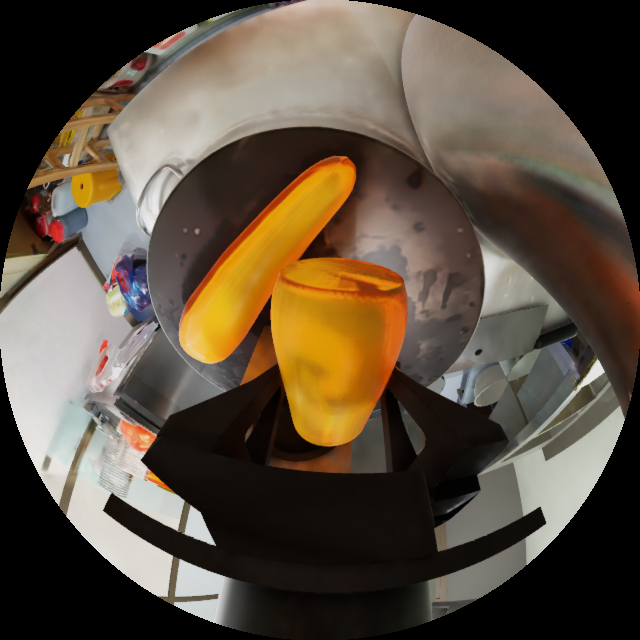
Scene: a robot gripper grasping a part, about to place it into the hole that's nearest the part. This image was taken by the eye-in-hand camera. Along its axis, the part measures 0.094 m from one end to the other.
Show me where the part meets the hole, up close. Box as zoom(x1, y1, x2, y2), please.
zoom(170, 210, 500, 540)
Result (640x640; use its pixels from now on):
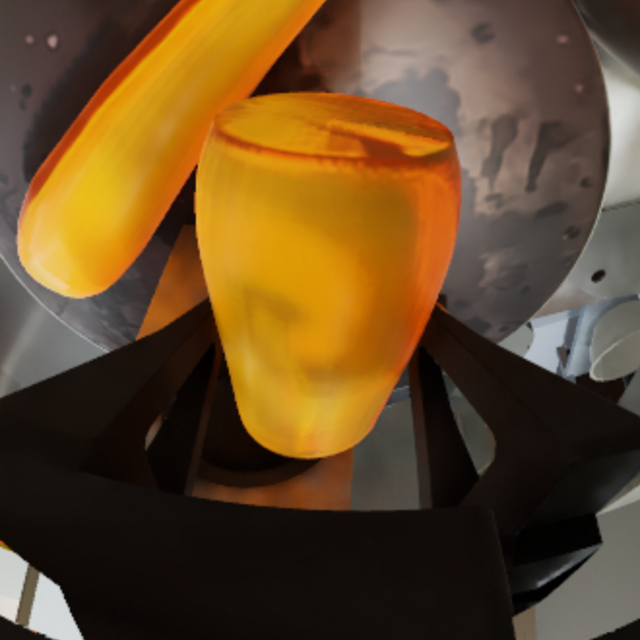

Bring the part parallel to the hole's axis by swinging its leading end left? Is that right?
No

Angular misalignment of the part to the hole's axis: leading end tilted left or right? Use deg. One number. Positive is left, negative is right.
2

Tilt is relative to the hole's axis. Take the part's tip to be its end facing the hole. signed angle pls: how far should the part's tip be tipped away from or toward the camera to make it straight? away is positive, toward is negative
+11°

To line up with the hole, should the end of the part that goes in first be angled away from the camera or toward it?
away
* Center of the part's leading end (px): (309, 404)
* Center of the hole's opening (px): (251, 408)
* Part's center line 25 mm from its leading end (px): (315, 355)
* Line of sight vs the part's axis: 35 degrees
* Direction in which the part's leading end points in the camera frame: [-0.04, 0.87, 0.49]
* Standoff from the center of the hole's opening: 5 mm
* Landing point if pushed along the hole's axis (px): (309, 410)
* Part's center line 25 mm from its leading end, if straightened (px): (314, 369)
